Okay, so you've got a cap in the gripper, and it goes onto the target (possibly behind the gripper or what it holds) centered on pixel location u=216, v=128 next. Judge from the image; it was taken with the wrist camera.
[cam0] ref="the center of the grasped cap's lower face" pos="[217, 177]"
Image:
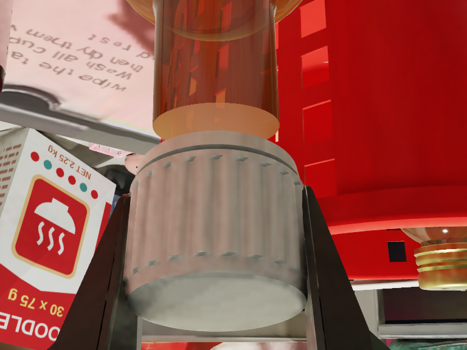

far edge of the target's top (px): [216, 149]
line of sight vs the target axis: 69 degrees
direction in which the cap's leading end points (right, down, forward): [-0.01, -0.84, 0.54]
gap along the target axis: 8.6 mm
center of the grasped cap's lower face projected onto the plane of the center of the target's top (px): [217, 135]

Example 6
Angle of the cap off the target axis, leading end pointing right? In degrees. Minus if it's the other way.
+1

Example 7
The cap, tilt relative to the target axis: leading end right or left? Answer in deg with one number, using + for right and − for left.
+1

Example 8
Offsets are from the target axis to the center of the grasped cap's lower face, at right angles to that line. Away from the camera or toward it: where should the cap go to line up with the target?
Toward it

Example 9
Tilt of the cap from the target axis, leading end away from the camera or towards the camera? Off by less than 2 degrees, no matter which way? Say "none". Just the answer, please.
away

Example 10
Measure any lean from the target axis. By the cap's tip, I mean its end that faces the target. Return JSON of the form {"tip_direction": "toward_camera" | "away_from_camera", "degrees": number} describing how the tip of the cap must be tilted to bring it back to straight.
{"tip_direction": "toward_camera", "degrees": 17}
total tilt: 17 degrees
